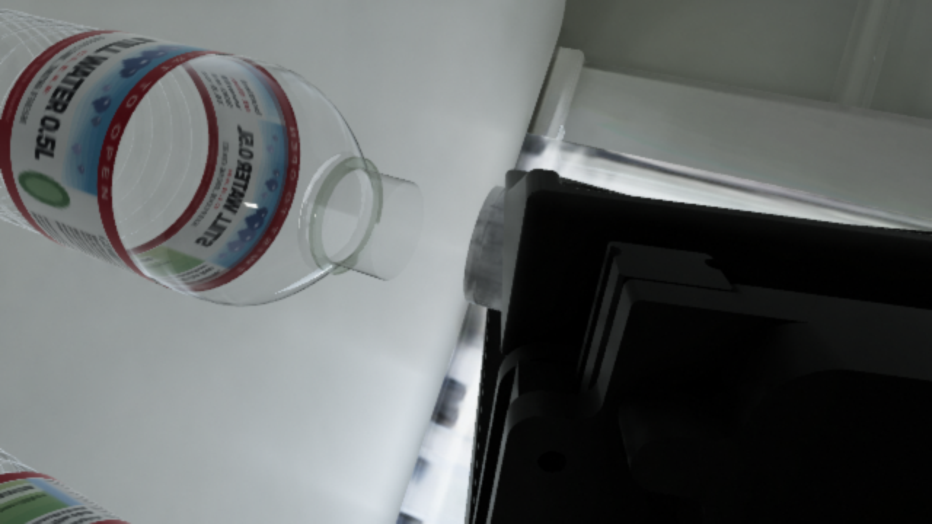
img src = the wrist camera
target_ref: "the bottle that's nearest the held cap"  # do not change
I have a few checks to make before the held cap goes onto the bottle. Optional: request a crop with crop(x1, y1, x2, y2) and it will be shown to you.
crop(170, 40, 520, 390)
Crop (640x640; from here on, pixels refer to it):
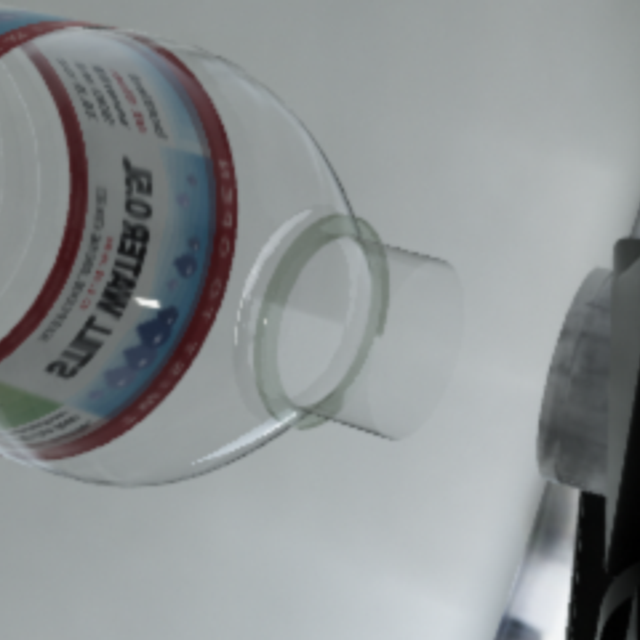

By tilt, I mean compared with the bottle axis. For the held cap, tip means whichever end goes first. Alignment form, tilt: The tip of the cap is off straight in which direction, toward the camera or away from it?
The tip is off straight by 5° toward the camera.

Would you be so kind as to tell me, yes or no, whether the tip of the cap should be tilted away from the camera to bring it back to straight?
Yes

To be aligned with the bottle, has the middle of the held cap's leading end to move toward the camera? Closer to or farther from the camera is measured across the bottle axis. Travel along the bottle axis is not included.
yes

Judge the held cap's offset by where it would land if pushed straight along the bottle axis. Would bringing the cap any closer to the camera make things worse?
No

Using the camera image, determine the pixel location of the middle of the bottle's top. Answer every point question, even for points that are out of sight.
[332, 324]

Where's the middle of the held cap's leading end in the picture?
[575, 374]

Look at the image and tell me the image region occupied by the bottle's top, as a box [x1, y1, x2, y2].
[263, 215, 391, 430]

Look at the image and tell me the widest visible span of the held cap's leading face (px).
220 px

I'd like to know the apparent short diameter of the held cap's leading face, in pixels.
48 px

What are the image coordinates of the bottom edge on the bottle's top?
[302, 430]

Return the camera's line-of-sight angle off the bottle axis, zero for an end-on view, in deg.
59 degrees

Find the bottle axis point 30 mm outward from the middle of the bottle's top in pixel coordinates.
[534, 384]

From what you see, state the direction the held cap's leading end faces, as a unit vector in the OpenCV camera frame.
[-0.94, -0.25, 0.24]

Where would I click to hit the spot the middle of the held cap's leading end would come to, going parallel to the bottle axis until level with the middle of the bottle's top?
[359, 311]

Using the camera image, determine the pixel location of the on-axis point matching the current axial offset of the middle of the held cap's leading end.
[555, 391]
